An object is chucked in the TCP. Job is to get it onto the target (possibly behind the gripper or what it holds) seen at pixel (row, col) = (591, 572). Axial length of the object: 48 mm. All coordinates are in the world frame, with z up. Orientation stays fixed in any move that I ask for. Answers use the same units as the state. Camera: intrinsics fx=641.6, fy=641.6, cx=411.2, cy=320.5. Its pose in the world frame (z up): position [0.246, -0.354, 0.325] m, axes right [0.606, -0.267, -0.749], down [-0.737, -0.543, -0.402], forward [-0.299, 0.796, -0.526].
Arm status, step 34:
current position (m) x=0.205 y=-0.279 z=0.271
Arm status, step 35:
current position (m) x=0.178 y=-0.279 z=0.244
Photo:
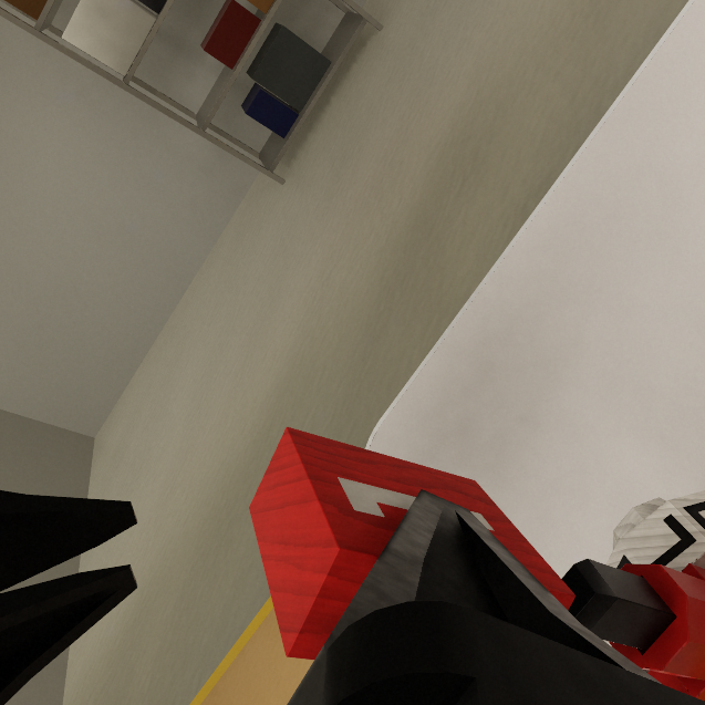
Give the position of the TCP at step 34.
x=0.205 y=-0.279 z=0.271

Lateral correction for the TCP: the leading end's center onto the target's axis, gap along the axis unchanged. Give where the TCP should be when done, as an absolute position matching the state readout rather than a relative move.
x=0.178 y=-0.279 z=0.244
